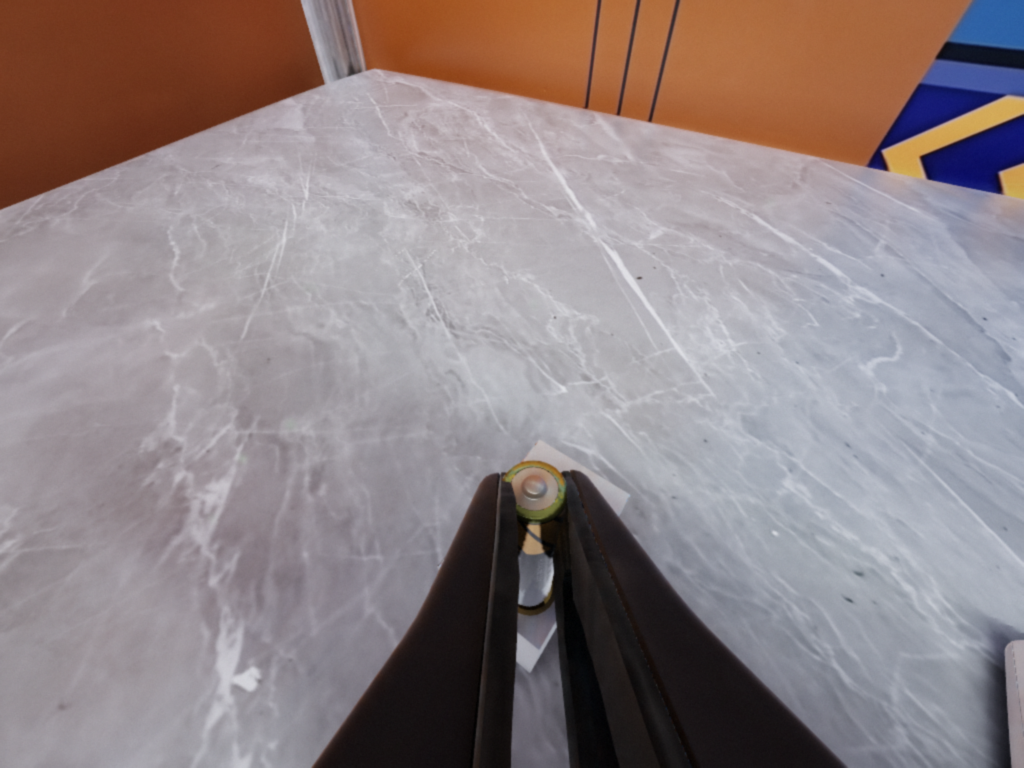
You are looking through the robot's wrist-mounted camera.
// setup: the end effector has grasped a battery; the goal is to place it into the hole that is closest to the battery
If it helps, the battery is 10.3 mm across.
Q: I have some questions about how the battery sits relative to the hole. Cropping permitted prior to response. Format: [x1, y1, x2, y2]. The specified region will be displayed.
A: [480, 500, 620, 640]
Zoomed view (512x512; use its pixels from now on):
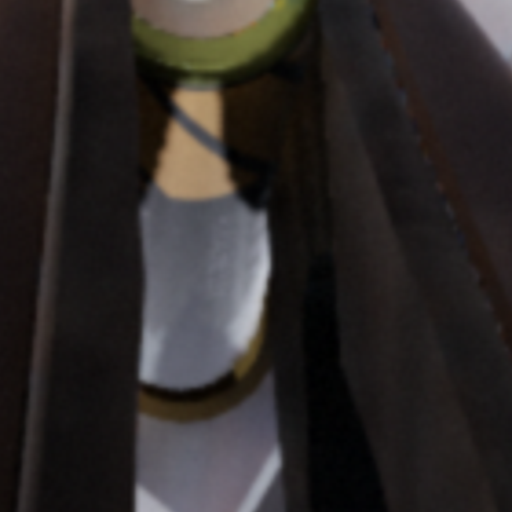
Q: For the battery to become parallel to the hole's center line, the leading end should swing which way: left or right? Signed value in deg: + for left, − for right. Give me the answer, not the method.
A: 1
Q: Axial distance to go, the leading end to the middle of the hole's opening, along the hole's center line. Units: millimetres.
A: Can't tell exactly from nearly end-on: roughly 0 to 7 mm. A look from the side would help.
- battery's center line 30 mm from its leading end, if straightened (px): (199, 135)
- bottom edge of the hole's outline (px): (182, 403)
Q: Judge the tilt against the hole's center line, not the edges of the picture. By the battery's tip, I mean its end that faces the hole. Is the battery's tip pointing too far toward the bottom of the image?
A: Yes
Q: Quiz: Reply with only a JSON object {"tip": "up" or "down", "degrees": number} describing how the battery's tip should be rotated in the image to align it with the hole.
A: {"tip": "up", "degrees": 4}
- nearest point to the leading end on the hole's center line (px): (181, 296)
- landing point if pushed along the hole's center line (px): (175, 312)
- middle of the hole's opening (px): (180, 306)
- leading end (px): (177, 302)
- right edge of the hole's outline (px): (266, 306)
